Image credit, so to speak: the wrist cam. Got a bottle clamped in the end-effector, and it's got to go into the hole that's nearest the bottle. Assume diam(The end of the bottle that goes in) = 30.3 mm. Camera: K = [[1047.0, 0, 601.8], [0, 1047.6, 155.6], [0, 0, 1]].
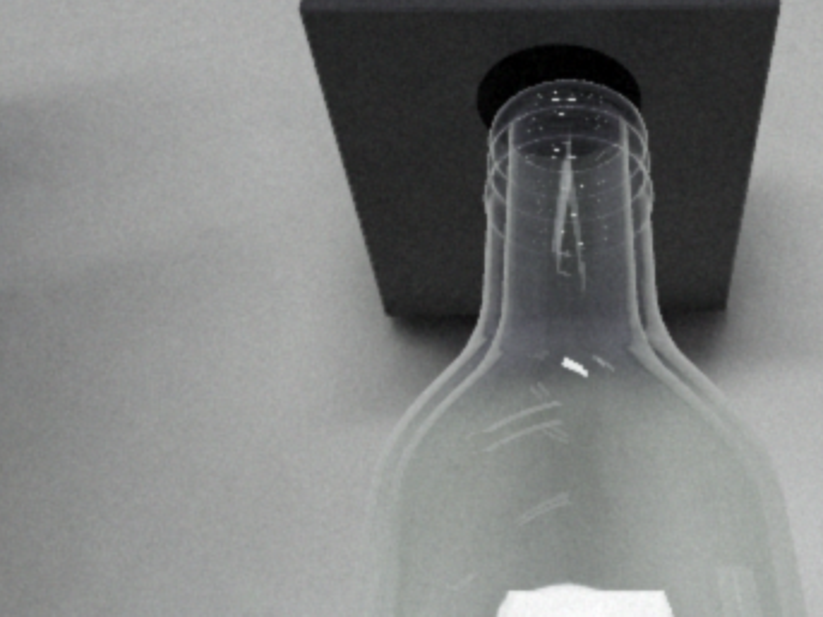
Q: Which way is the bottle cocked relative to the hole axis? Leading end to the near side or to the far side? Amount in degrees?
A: far side, 1°
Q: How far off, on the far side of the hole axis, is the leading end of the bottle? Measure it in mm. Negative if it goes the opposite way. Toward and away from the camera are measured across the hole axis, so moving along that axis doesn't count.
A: 4.6
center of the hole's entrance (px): (559, 104)
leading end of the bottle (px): (568, 131)
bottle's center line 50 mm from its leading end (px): (570, 362)
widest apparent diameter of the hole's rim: 165 px
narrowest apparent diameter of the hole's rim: 113 px
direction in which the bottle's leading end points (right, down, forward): [-0.03, -0.75, 0.66]
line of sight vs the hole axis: 47°
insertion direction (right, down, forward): [-0.02, -0.76, 0.65]
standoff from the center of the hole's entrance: 2.7 mm
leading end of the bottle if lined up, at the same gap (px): (559, 114)
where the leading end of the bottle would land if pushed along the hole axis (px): (568, 120)
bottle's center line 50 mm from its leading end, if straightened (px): (569, 365)
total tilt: 1°
